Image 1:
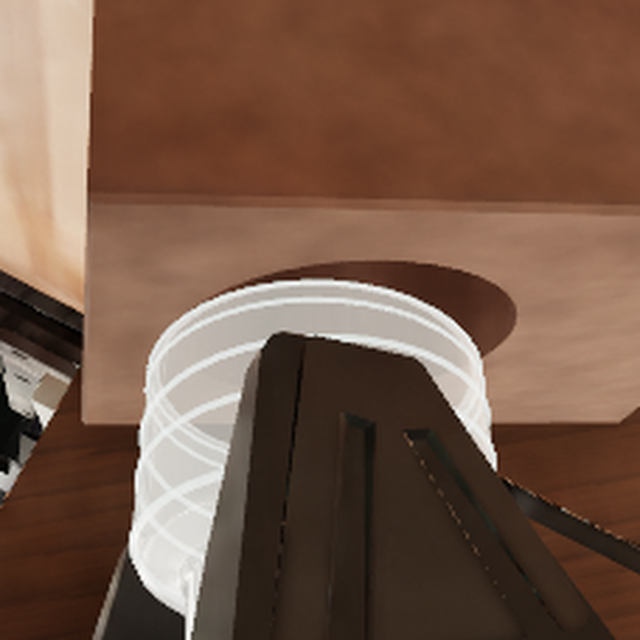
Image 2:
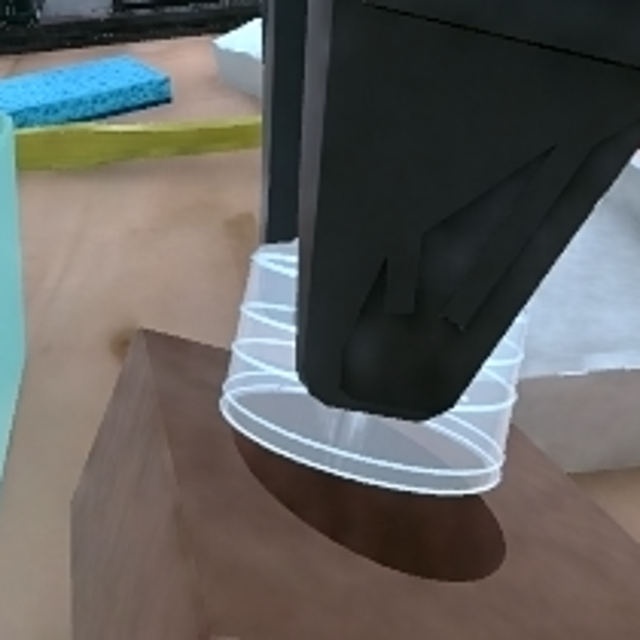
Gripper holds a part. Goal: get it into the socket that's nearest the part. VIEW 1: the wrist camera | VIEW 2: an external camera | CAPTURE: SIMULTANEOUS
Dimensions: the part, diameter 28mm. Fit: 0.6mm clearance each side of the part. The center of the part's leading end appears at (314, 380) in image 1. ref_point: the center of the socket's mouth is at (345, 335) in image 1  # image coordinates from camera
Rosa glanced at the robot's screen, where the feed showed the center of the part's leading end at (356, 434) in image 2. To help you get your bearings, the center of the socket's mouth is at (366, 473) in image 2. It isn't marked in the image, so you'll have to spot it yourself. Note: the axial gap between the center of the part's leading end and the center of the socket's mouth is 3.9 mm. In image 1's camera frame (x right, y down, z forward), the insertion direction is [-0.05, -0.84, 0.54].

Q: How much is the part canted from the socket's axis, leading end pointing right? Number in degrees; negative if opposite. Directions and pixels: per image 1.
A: 3
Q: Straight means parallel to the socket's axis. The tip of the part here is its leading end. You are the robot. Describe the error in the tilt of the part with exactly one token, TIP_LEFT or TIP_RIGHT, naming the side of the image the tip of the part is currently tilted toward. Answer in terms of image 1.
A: TIP_RIGHT
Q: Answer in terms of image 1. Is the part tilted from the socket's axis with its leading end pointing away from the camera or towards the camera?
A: Away
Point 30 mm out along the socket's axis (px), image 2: (481, 200)
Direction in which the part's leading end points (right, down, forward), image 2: [-0.21, 0.98, -0.07]
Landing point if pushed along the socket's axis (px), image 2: (341, 469)
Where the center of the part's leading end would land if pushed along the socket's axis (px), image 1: (310, 336)
